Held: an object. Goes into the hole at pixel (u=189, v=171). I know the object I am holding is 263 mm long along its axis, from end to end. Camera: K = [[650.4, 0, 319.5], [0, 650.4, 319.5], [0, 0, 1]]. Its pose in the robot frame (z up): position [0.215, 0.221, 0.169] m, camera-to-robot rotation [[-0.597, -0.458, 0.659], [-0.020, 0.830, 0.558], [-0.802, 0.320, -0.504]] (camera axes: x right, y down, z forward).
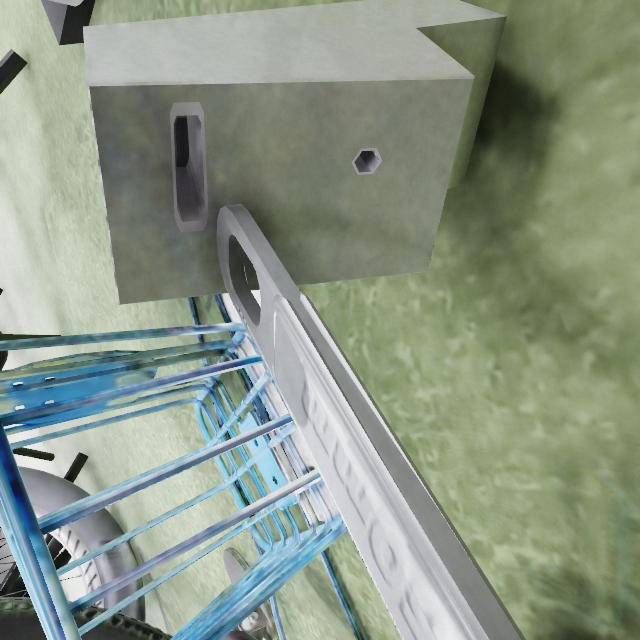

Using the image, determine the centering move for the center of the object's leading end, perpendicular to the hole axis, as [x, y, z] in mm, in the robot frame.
[0.5, -15.9, 7.0]
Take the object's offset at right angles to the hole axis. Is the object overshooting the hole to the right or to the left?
right
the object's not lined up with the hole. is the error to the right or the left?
to the right
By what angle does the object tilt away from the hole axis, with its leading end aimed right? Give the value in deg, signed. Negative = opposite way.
-7
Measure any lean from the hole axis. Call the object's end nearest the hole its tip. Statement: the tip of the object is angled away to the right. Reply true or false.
false
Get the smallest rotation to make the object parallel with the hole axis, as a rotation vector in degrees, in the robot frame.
[1, 7, -1]
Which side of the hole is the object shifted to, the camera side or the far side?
The far side, 17.1 mm.
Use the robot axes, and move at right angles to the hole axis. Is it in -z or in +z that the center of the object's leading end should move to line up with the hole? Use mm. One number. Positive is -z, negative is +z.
-7.0
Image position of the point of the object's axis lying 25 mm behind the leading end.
(259, 293)
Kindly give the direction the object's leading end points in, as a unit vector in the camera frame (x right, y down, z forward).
[-0.40, -0.61, 0.69]
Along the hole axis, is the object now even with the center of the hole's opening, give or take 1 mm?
Yes
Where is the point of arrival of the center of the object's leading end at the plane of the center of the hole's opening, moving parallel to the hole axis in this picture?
(223, 230)
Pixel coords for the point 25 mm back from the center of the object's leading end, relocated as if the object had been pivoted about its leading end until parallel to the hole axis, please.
(245, 296)
